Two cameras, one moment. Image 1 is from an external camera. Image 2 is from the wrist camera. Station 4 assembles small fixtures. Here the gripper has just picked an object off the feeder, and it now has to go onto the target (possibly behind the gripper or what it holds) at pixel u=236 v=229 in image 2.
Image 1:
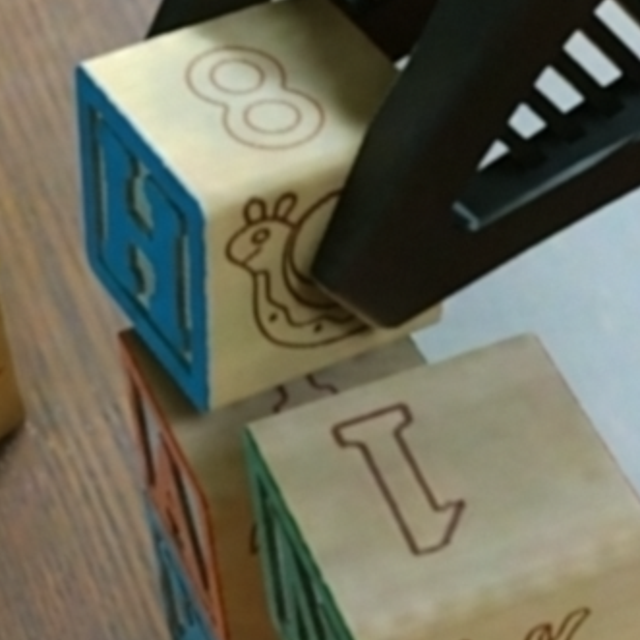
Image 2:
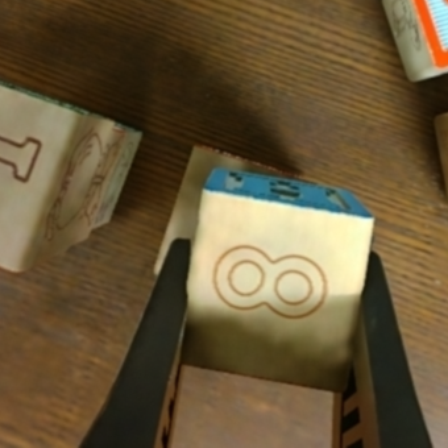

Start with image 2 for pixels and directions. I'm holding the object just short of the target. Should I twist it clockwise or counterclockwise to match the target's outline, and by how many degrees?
Clockwise, 8 degrees.
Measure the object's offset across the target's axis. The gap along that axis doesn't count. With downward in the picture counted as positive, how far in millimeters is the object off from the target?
+3.5 mm
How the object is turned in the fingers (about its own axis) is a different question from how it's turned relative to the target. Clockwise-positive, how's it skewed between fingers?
+5°
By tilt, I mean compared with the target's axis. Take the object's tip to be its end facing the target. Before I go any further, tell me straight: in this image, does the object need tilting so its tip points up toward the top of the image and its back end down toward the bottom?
No
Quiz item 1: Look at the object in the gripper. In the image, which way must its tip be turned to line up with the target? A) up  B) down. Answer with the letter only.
B
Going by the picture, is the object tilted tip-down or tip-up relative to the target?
tip-up
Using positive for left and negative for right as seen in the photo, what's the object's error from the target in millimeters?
-7.5 mm
